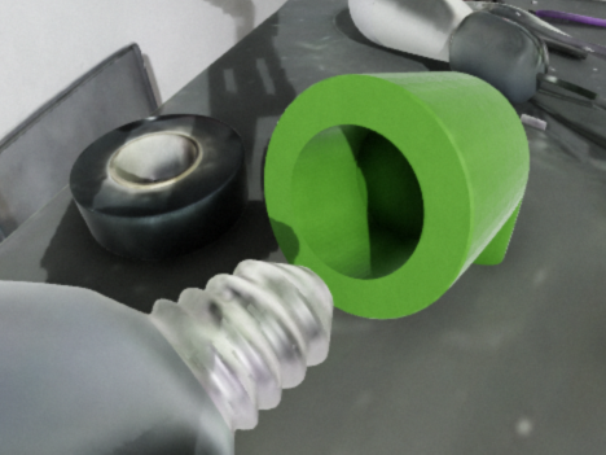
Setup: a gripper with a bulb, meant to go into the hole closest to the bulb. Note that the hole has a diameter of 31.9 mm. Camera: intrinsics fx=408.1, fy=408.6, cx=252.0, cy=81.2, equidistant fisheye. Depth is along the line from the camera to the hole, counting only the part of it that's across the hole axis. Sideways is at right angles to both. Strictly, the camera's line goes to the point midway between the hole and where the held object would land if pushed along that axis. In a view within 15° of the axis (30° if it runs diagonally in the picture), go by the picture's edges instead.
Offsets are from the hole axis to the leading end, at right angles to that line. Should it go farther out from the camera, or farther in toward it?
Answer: Farther out from the camera, 9.5 mm.
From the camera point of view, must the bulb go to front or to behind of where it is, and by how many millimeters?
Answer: To behind, 9.5 mm
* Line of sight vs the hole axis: 39.5 deg
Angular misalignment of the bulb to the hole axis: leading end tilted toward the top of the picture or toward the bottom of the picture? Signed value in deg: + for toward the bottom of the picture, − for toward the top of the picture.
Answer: -9.1
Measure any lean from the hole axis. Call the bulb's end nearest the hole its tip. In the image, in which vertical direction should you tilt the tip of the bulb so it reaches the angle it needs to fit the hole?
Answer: Down
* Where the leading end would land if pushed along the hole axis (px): (408, 229)
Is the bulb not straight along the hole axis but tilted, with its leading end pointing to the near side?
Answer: Yes
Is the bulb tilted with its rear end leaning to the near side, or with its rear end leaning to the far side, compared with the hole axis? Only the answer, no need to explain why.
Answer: Far side
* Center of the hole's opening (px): (349, 204)
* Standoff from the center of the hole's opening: 25.2 mm
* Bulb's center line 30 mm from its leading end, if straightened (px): (93, 380)
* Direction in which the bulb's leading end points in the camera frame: [0.76, -0.25, 0.60]
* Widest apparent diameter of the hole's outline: 159 px
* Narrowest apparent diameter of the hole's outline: 128 px
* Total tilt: 12.9 deg
